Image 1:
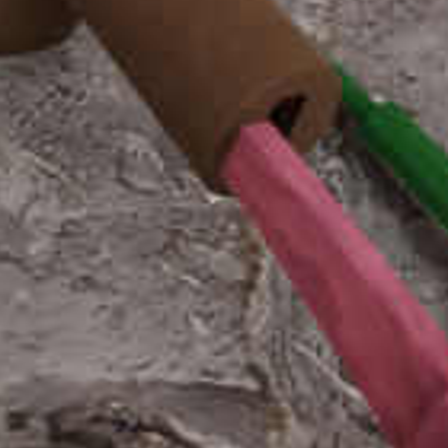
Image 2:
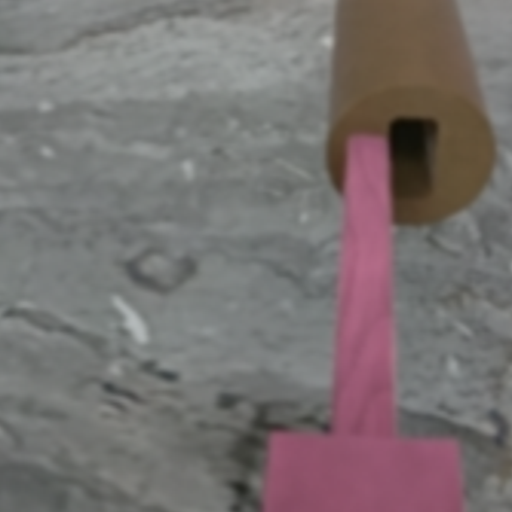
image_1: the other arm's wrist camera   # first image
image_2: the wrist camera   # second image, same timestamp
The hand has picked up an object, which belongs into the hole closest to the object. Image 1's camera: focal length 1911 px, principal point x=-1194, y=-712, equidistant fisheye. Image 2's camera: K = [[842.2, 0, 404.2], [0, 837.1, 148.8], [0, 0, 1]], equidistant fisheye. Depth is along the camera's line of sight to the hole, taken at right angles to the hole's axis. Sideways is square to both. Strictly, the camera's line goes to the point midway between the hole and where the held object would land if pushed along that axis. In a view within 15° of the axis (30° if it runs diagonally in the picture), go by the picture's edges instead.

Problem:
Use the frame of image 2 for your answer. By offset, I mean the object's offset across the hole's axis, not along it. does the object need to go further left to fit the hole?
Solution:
no

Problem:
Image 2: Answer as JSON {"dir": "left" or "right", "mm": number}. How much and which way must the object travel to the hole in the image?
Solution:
{"dir": "right", "mm": 6.7}
